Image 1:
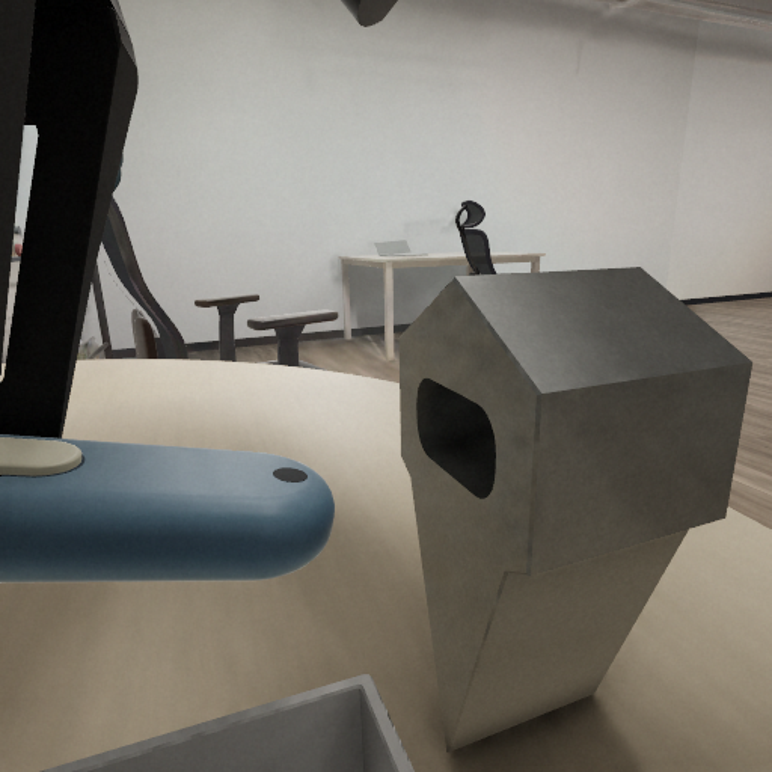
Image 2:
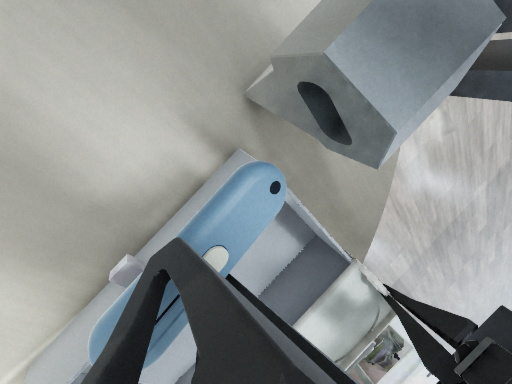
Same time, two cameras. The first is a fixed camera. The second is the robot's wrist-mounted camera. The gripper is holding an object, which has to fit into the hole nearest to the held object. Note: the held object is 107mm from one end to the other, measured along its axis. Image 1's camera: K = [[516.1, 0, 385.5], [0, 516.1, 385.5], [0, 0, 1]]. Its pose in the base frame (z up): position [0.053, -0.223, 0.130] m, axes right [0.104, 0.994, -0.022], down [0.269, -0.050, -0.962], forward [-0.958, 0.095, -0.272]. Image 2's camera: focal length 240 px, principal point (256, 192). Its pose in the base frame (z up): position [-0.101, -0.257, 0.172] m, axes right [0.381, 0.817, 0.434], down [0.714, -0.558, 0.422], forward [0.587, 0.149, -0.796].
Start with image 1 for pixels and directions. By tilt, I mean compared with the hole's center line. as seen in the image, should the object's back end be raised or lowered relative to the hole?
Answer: it should be lowered.
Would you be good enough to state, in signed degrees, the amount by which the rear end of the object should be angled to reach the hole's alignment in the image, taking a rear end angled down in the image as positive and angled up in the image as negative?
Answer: +13°
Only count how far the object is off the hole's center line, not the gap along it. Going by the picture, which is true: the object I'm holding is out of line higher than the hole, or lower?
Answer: lower
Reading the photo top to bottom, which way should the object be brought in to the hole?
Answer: Toward the top
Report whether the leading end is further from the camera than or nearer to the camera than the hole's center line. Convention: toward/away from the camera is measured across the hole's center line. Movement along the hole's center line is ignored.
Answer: Nearer
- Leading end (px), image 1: (332, 512)
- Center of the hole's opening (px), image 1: (450, 433)
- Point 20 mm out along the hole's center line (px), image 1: (365, 447)
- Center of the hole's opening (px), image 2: (325, 115)
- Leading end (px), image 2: (277, 169)
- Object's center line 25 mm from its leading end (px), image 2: (243, 209)
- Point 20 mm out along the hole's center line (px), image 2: (293, 149)
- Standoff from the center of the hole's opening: 29.7 mm
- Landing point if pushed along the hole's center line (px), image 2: (319, 124)
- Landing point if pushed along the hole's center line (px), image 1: (467, 484)
